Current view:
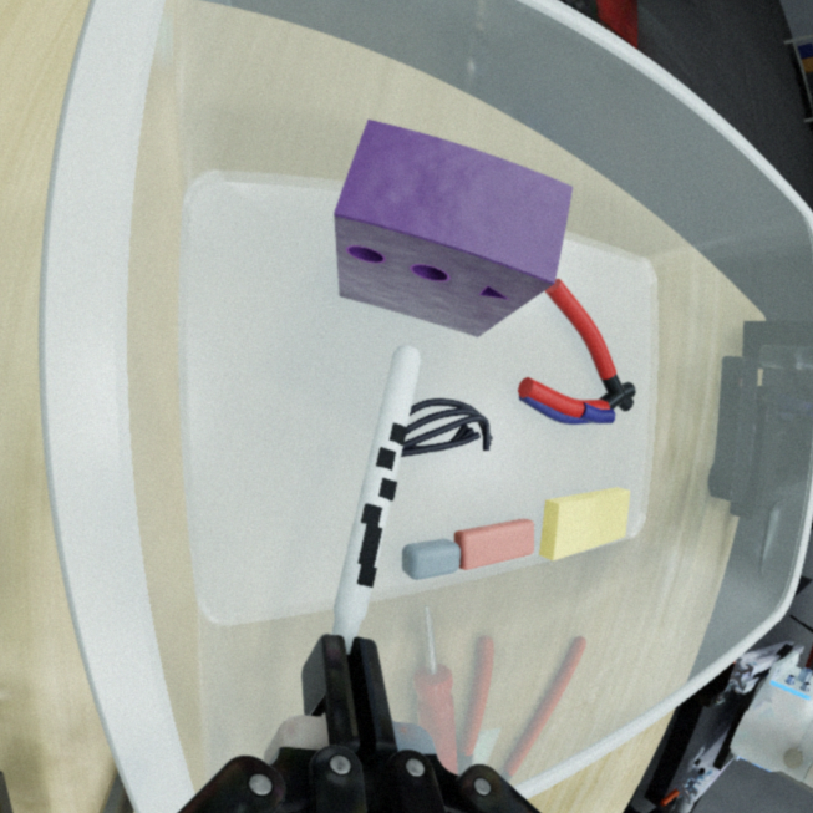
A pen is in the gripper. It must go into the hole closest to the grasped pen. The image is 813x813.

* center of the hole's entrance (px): (429, 273)
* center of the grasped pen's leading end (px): (407, 351)
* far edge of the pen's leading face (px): (406, 357)
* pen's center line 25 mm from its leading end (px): (393, 417)
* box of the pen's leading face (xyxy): [395, 344, 420, 357]
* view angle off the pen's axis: 61°
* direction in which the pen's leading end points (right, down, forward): [0.22, -0.94, 0.26]
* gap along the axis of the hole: 29 mm
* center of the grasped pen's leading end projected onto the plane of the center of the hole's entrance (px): (429, 275)

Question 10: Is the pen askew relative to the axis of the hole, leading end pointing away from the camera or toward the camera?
away

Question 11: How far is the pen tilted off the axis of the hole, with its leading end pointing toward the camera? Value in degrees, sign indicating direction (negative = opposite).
-18

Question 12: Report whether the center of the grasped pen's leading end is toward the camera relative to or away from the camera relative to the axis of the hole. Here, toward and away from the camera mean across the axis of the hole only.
away

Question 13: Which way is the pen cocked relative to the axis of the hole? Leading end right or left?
left

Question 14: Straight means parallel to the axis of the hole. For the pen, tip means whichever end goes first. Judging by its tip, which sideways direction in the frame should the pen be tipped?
Right
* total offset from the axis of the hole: 2 mm
